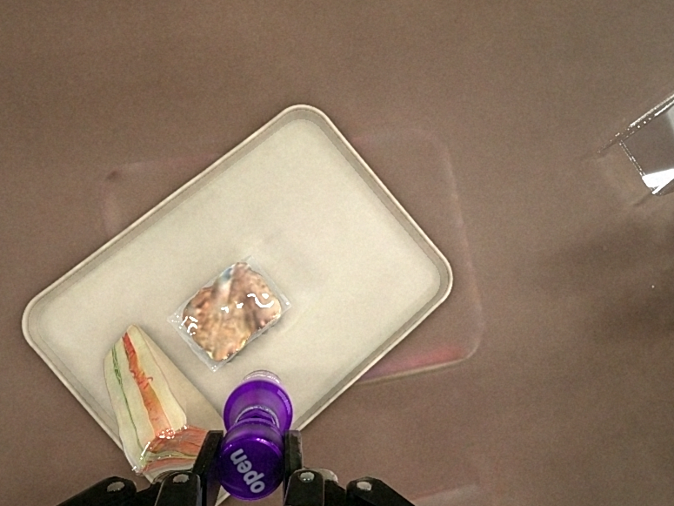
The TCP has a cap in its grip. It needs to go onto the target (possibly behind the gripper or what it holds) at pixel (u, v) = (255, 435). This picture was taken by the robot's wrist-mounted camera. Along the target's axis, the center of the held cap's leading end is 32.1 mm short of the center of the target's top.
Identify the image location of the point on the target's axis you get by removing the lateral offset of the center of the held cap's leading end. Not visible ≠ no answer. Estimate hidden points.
(253, 452)
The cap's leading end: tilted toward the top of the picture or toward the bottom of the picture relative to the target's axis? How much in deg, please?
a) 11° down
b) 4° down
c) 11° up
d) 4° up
c
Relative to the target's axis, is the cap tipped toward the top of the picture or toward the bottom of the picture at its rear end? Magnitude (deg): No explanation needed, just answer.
down, 11°
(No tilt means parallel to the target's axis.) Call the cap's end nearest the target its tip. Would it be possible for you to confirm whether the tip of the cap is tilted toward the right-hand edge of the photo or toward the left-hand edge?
It is tilted toward the right-hand edge.
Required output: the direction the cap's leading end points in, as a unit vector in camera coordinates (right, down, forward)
[-0.07, -0.13, 0.99]
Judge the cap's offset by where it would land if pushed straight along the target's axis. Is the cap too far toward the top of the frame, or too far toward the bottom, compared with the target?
Too far toward the top
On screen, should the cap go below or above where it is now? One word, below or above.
below
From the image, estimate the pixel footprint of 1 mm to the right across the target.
1.9
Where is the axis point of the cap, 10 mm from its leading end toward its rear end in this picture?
(252, 460)
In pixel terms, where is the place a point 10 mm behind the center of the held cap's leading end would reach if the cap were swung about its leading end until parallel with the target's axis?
(253, 455)
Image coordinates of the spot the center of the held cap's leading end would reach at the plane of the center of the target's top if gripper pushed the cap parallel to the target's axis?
(256, 432)
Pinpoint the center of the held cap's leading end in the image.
(254, 449)
